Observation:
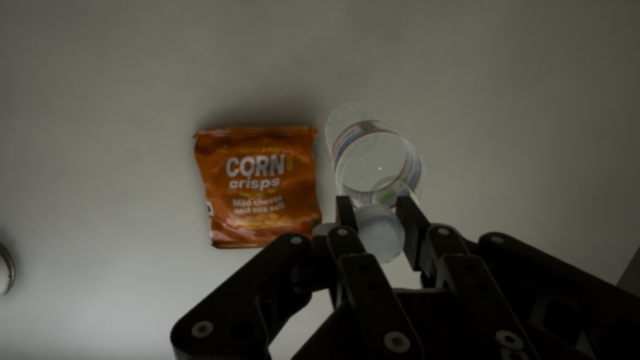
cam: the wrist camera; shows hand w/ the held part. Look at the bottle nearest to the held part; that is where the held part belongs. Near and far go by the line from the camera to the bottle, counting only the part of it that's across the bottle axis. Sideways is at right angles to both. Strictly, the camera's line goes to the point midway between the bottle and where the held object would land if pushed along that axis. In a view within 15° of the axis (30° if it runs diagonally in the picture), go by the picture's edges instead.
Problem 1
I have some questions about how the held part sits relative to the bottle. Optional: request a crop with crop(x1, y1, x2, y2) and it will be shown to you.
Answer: crop(290, 120, 470, 300)
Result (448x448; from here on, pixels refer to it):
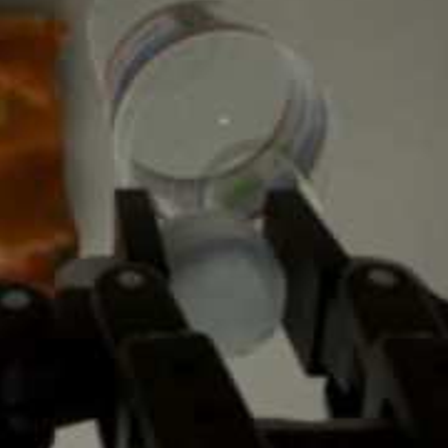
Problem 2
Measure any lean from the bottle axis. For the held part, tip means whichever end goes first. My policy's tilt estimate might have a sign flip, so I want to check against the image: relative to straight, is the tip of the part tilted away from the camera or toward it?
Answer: The tip is tilted away from the camera.
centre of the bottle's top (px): (255, 195)
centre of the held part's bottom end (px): (204, 270)
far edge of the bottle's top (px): (276, 241)
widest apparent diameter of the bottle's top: 119 px
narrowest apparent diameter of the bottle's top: 103 px
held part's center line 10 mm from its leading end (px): (214, 292)
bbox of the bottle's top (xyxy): [196, 141, 313, 247]
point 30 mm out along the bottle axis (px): (290, 255)
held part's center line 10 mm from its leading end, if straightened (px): (214, 296)
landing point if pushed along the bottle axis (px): (176, 197)
